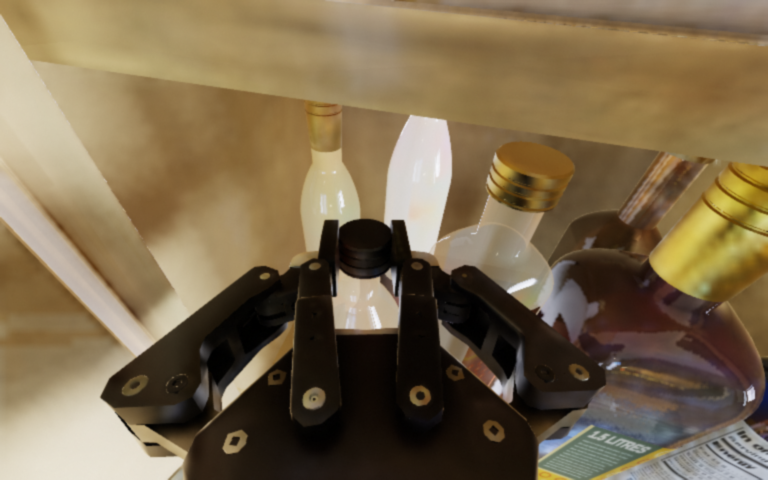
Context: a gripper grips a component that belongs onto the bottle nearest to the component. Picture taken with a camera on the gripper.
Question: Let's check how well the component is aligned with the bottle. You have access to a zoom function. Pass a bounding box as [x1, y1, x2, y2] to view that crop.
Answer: [310, 210, 430, 330]
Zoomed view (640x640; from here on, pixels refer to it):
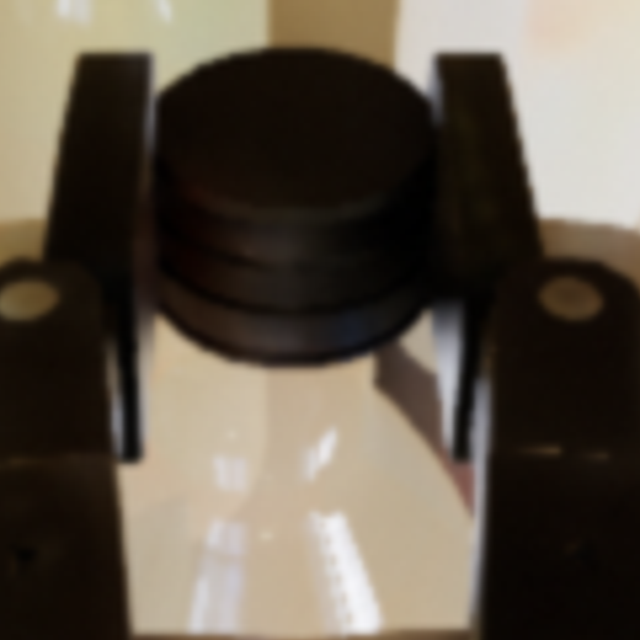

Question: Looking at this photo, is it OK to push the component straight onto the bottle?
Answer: Not yet. Swing the component's rear end 6.7° toward the camera, pivoting on its bottom. Move the component 3.5 mm left and 1.8 mm toward the camera. Then slide it straight on.
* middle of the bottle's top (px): (258, 308)
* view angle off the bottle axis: 42.4°
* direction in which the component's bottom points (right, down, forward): [-0.04, 0.81, 0.58]
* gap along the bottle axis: 3.6 mm
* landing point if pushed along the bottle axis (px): (292, 296)
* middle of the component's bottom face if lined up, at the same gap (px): (258, 285)
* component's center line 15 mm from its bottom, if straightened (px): (295, 165)
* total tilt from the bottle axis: 6.7°
